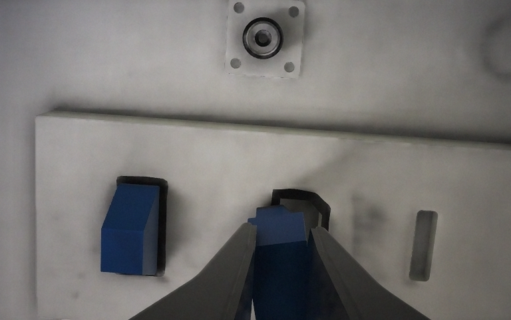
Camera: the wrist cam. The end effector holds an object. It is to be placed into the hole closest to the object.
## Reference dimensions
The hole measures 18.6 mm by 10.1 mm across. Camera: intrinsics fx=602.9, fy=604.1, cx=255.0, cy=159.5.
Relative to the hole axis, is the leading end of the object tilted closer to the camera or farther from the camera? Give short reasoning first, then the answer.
Leading end at (281, 240)
20 mm back along its center line: (282, 281)
If it were straight, that would be at (282, 275)
The difference has a component of 6.6 px farther from the camera
At about 4.77 px/mm, that's 6.6 / 4.77 = 1.4 mm
Its rear end leans asin(1.4 / 20) = 4° that way, so its leading end points closer to the camera
Answer: Closer
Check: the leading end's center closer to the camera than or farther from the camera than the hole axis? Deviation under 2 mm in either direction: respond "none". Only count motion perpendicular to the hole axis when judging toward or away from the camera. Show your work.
Leading end at (281, 240), hole at (298, 238)
Gap along the axis ≈ 1.9 mm
Pushed straight in, it lands at (281, 238)
Its miss has a component of 1.4 px closer to the camera
Scale that way ≈ 4.11 px/mm
Offset = 1.4 / 4.11 = 0.3 mm
Answer: none
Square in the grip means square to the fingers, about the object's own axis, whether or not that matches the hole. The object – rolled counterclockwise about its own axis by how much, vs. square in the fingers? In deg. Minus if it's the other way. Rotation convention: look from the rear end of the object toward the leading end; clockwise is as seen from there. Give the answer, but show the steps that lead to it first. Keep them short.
Across its leading end, its midline runs from (261, 243) to (300, 238)
Square in the fingers, that would run from (261, 239) to (301, 242)
So it's rolled about 11° counterclockwise
Answer: 11
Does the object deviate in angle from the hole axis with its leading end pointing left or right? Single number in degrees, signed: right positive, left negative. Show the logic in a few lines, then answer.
Leading end at (281, 240)
20 mm back along its center line: (282, 281)
If it were straight, that would be at (282, 275)
The difference has a component of 0.6 px left
At about 5.08 px/mm, that's 0.6 / 5.08 = 0.1 mm
Its rear end leans asin(0.1 / 20) = 0° that way
Answer: 0
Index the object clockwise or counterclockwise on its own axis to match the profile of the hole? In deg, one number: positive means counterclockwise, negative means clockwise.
-12
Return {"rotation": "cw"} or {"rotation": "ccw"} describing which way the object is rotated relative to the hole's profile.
{"rotation": "ccw"}
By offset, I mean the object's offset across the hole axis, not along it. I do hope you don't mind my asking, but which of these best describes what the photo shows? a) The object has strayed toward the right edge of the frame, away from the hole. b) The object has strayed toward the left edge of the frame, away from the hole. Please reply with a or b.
b
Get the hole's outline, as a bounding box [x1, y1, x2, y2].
[274, 198, 321, 276]
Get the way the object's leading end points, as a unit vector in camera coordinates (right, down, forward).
[0.03, -0.27, 0.96]
